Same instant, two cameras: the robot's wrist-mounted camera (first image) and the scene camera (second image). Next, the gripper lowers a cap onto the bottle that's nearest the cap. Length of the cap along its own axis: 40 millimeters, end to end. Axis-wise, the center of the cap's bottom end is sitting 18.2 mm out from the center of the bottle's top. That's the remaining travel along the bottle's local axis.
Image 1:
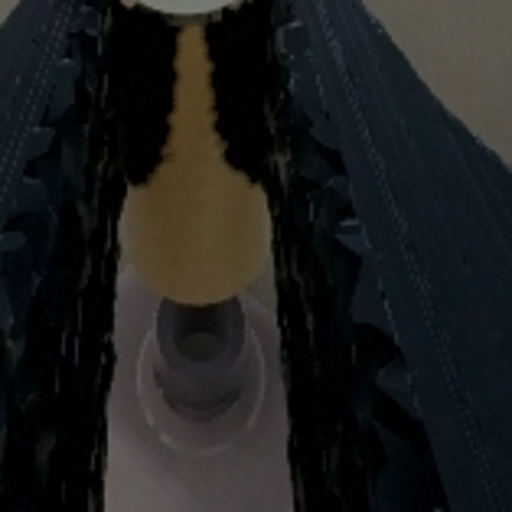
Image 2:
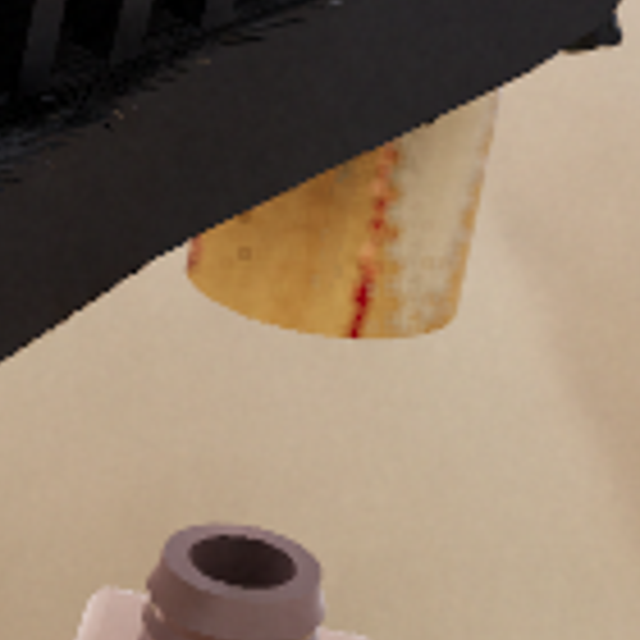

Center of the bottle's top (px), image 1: (200, 325)
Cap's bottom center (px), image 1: (198, 213)
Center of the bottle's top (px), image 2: (242, 561)
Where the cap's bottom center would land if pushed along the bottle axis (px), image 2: (268, 556)
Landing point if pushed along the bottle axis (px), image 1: (199, 304)
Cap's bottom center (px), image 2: (321, 285)
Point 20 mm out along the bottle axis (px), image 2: (299, 259)
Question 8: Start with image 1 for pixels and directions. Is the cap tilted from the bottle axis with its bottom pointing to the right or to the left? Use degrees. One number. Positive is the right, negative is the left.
1
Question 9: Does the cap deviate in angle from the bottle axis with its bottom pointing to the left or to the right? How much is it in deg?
Right, 1 deg
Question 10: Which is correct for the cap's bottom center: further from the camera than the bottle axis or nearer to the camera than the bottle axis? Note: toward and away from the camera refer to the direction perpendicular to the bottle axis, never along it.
Further
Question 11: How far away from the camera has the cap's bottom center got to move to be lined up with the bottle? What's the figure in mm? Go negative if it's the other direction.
-2.0
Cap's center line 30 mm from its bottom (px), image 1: (190, 20)
